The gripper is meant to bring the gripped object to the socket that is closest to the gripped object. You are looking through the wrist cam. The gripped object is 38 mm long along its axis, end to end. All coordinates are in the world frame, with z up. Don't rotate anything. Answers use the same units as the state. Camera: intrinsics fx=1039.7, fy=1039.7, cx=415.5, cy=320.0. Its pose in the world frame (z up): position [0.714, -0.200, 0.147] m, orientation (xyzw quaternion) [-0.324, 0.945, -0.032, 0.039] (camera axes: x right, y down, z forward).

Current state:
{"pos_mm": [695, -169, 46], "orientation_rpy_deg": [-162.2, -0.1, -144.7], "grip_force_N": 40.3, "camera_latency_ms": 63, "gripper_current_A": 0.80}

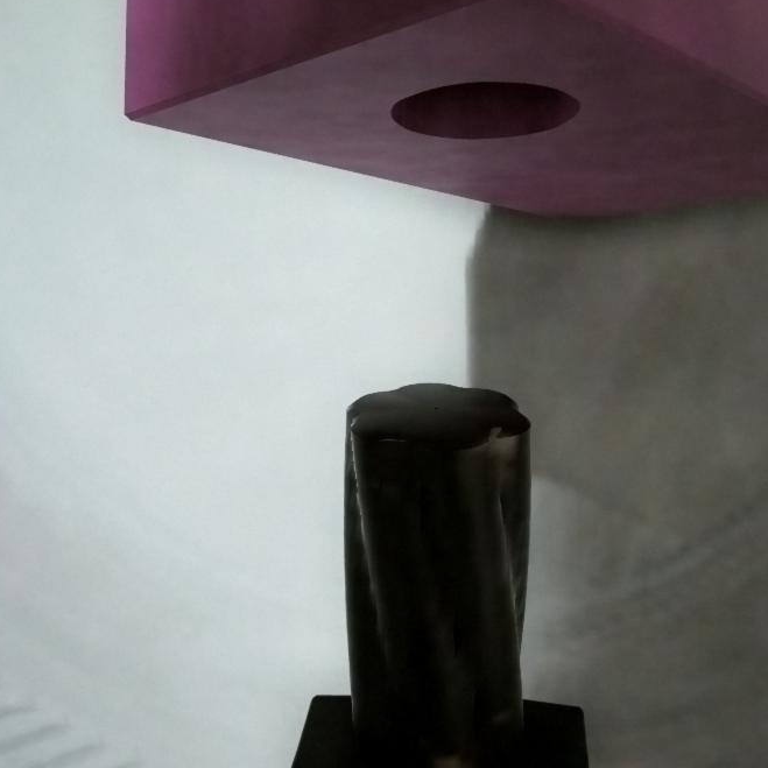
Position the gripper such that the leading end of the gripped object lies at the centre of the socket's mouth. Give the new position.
[708, -192, 40]

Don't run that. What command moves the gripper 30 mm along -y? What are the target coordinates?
[695, -199, 46]
